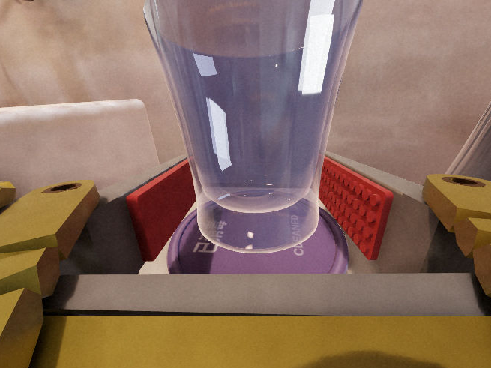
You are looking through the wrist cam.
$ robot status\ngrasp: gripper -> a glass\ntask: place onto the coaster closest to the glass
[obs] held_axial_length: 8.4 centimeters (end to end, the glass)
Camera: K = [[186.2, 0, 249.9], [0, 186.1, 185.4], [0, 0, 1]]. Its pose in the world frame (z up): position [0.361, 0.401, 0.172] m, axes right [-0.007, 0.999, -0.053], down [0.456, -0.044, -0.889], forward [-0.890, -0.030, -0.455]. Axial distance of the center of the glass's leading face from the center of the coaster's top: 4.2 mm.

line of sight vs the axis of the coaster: 49.7°
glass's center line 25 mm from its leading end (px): (255, 172)
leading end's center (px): (257, 216)
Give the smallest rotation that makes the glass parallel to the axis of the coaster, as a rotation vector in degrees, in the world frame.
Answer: [1, 6, 0]
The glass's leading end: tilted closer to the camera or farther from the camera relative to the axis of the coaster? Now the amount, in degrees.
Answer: 6.4° closer
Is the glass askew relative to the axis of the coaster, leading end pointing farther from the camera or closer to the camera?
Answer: closer
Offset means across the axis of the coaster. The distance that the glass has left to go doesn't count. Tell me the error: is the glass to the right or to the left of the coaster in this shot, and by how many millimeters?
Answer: To the right, 1.1 millimeters
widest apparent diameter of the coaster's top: 184 px
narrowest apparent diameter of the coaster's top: 133 px
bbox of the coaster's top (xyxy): [165, 189, 349, 322]
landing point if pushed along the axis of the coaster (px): (257, 222)
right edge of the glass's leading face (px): (313, 214)
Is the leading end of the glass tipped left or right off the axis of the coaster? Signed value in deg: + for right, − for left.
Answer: -1.0
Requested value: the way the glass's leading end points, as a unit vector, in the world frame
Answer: [0.11, -0.02, -0.99]
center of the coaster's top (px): (255, 229)
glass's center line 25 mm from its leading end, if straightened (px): (255, 174)
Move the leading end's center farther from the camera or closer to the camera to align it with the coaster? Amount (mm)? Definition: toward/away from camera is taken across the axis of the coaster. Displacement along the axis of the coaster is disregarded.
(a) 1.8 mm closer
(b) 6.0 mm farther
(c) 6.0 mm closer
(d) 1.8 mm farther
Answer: c
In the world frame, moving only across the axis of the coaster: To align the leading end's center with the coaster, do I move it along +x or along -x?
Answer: +x
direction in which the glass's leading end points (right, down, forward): [0.04, 0.93, 0.35]
